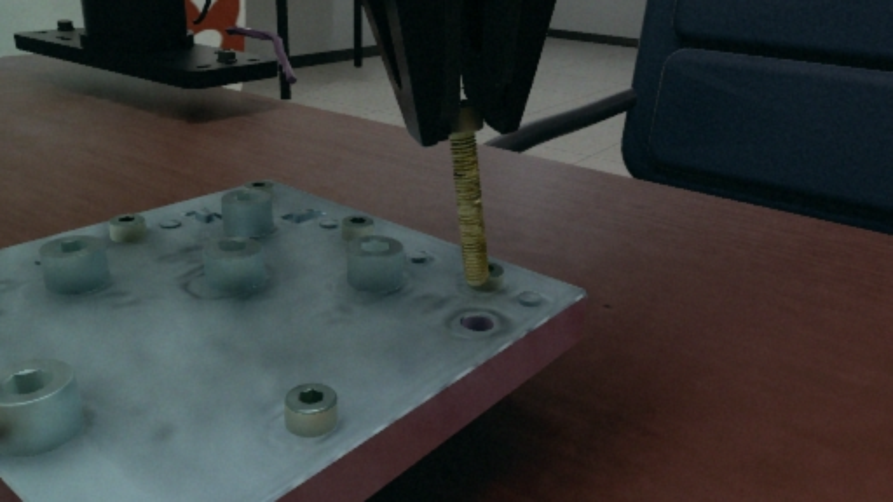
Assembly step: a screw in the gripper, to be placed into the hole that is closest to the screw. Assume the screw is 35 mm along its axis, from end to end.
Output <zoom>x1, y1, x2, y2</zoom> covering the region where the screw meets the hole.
<zoom>360, 90, 650, 380</zoom>
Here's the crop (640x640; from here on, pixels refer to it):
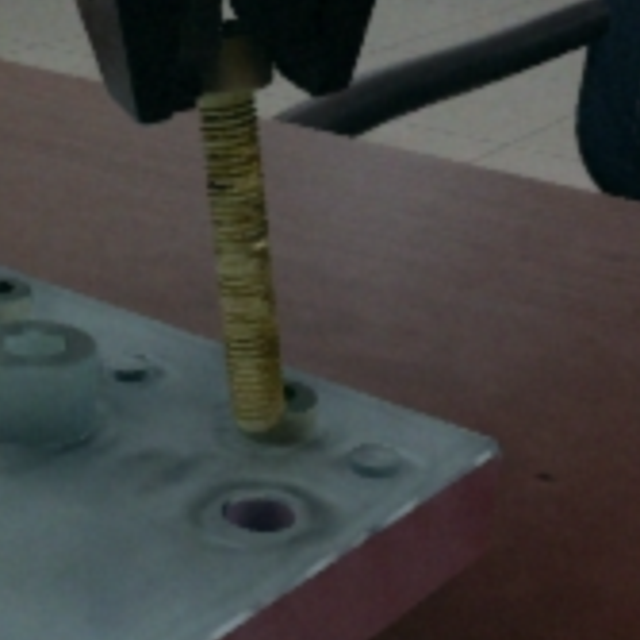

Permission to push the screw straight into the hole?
Not yet. Swing the screw's back end 9 degrees right and 2 degrees to the near side, pivoting on its lower end. Move the screw 0.6 mm right and 0.6 mm to the far side. Then push it straight in.
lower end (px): x=260, y=423
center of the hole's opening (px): x=260, y=512
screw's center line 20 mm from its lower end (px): x=237, y=204
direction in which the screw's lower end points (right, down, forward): [0.11, 0.93, 0.34]
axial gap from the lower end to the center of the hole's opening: 9.2 mm
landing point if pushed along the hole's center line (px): x=254, y=514
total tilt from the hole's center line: 9 degrees
